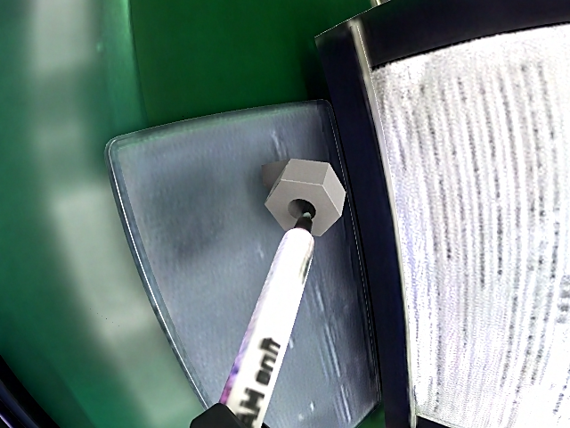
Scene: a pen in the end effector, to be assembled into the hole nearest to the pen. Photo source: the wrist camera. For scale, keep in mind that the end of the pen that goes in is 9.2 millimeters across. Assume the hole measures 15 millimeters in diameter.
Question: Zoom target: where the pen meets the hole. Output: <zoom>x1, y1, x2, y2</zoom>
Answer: <zoom>260, 170, 360, 270</zoom>
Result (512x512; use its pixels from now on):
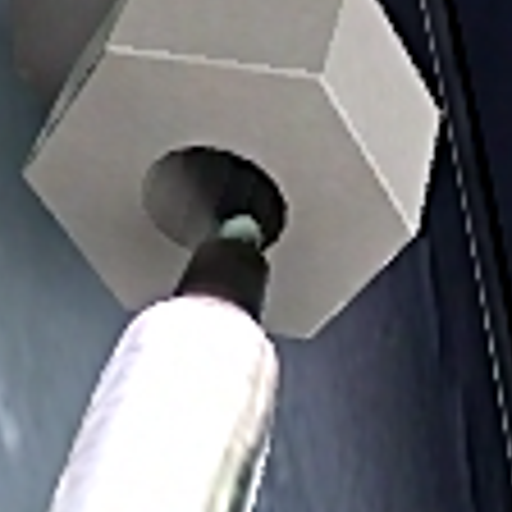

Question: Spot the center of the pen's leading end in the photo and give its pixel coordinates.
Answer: (244, 222)

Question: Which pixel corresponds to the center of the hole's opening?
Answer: (213, 204)

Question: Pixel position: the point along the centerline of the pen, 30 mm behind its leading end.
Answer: (172, 447)

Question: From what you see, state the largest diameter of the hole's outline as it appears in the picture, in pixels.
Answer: 148 px

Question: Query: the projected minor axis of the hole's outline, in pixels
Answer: 106 px

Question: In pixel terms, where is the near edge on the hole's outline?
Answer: (230, 151)

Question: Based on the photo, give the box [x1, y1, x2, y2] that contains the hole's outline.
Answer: [141, 145, 286, 259]

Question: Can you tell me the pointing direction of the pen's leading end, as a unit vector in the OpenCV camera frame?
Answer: [0.27, -0.67, 0.70]

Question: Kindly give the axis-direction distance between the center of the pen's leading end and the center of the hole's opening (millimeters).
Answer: 0.1 mm

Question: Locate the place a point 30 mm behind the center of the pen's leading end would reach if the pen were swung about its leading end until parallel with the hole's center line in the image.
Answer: (170, 447)

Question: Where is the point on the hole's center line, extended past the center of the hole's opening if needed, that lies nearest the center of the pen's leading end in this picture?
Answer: (213, 205)

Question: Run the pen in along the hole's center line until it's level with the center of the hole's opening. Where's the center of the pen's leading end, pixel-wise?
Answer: (245, 221)

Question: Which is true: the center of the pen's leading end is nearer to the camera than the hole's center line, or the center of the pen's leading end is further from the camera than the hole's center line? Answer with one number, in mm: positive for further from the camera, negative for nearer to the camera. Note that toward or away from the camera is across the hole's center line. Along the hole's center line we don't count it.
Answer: 0.8

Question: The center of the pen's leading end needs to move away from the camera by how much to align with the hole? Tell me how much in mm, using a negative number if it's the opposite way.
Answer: -0.8

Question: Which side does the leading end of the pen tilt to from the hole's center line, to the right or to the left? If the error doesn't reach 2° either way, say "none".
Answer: none
